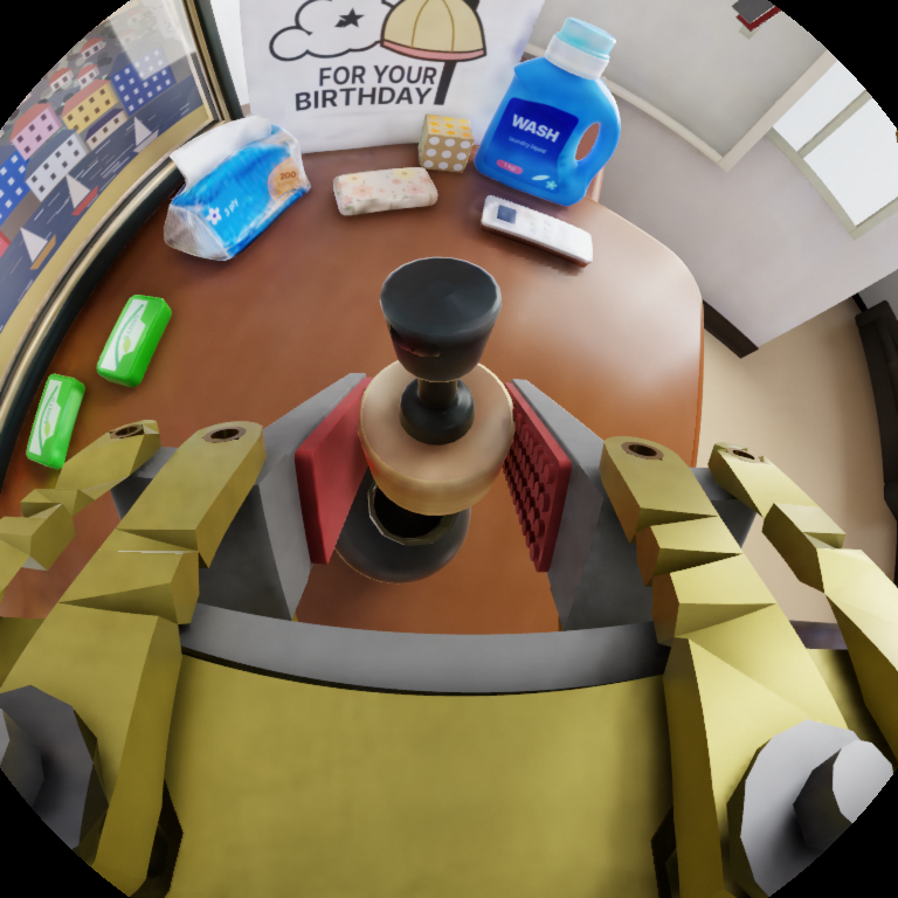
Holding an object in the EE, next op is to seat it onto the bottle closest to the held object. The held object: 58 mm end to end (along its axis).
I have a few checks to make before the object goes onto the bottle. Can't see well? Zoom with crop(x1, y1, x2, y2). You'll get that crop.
crop(240, 200, 640, 600)
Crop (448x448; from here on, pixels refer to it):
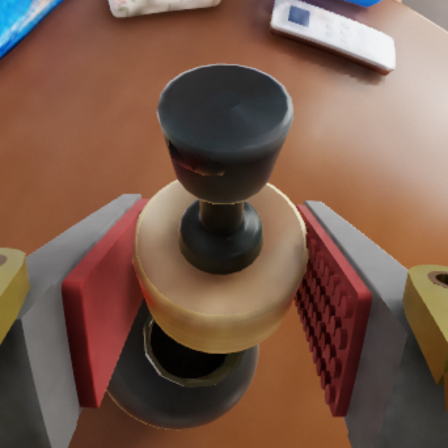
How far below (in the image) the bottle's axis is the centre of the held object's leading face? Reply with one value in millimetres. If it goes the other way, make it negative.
-11
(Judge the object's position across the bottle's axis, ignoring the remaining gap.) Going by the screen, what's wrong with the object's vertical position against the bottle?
It's high
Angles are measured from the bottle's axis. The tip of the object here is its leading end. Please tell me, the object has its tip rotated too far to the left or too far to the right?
Too far to the right.
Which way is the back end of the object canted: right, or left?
It's canted left.
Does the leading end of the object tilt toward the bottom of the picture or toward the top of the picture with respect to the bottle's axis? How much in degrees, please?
14 deg down
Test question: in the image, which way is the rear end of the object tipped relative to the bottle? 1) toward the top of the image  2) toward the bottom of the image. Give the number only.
1
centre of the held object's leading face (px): (219, 283)
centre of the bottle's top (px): (196, 335)
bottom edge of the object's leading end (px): (218, 355)
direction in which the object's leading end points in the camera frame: [-0.05, 0.44, 0.90]
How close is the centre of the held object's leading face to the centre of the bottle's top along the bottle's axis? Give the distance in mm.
Unclear from nearly end-on: about 16 to 30 mm. A look from the side would help.
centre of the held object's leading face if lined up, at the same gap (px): (209, 327)
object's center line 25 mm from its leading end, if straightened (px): (242, 257)
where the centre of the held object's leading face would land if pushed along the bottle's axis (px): (205, 298)
